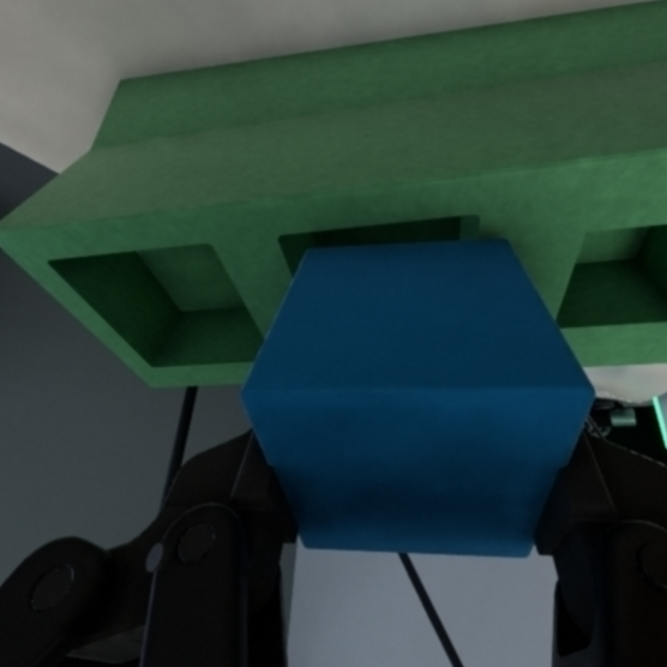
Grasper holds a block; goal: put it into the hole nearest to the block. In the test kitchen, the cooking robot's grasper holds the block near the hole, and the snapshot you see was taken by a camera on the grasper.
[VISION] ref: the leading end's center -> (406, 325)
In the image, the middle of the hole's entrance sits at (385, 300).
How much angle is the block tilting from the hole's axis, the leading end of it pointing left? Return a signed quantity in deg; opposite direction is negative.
-1

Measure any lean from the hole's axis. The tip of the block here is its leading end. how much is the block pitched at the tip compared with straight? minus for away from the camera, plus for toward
-12°

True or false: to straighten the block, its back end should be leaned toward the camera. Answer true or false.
false

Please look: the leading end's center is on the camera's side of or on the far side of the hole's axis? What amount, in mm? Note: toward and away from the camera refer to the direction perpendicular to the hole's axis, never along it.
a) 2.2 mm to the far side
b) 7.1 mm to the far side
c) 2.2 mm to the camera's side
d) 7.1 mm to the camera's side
a

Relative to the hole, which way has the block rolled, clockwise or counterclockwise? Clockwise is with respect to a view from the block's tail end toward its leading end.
clockwise

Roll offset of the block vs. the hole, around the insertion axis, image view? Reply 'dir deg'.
cw 3

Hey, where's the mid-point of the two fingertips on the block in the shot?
(407, 356)

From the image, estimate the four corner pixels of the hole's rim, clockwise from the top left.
(275, 235), (480, 213), (468, 349), (323, 357)

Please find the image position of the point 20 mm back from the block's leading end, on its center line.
(407, 375)

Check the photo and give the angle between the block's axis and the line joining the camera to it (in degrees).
37

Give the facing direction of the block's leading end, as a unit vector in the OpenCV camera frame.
[0.07, -0.60, 0.80]

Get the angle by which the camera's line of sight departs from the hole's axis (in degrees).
44

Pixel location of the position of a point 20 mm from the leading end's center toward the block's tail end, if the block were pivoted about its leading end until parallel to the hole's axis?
(408, 385)

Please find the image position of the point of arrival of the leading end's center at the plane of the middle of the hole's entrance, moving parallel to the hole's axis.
(405, 305)

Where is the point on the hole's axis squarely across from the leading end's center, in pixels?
(385, 320)

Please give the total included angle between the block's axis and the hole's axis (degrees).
12
